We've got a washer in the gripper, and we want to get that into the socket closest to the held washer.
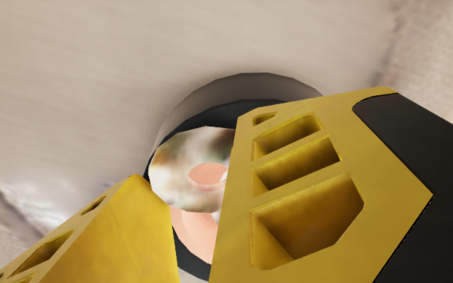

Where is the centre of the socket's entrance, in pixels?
(253, 213)
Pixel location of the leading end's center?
(208, 170)
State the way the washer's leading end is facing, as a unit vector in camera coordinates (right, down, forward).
[-0.08, -0.68, 0.73]
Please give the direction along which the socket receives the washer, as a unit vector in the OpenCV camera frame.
[0.03, -0.53, 0.85]
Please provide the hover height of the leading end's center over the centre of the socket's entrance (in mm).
4.2 mm
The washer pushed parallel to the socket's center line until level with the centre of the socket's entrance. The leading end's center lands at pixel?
(209, 161)
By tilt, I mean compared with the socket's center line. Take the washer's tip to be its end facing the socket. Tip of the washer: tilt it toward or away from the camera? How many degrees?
Away, 11°
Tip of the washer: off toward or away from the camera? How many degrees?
Toward, 11°
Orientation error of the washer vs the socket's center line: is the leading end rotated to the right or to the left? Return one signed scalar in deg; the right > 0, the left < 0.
-6
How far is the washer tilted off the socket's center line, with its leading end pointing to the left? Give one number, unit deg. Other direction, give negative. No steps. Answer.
6
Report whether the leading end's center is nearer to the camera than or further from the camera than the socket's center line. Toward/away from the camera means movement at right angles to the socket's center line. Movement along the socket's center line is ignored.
nearer
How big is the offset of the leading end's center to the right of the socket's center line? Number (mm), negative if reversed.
-12.3
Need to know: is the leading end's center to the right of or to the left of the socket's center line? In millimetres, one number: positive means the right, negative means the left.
-12.3
